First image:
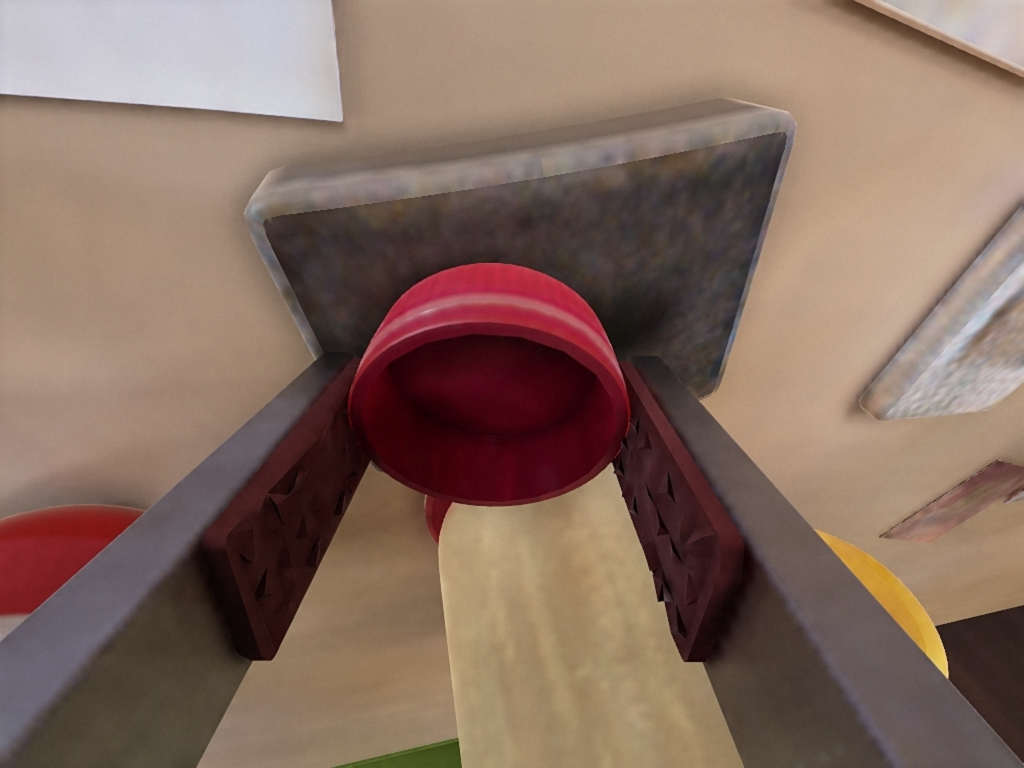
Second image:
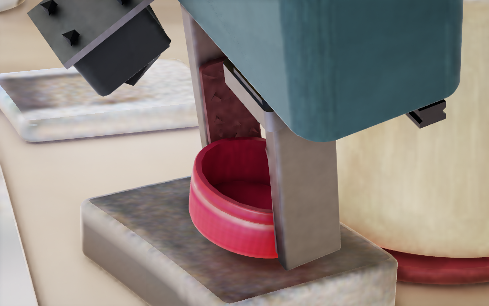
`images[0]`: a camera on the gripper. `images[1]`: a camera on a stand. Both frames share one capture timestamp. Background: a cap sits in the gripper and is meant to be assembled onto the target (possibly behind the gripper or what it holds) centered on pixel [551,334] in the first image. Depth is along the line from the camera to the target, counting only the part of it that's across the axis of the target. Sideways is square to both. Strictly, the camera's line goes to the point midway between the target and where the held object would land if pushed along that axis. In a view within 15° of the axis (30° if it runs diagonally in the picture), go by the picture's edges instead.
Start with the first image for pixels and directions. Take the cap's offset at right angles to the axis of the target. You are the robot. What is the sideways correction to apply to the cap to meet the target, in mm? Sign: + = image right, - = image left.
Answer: +12 mm

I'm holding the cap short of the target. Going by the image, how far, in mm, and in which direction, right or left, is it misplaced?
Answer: 12 mm, left

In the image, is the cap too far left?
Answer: Yes

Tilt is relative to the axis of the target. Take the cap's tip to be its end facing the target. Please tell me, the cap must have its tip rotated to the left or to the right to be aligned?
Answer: To the left.

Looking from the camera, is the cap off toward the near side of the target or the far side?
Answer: Near side

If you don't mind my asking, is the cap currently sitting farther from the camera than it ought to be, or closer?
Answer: closer

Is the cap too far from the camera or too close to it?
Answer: Too close to the camera, by 6 mm.
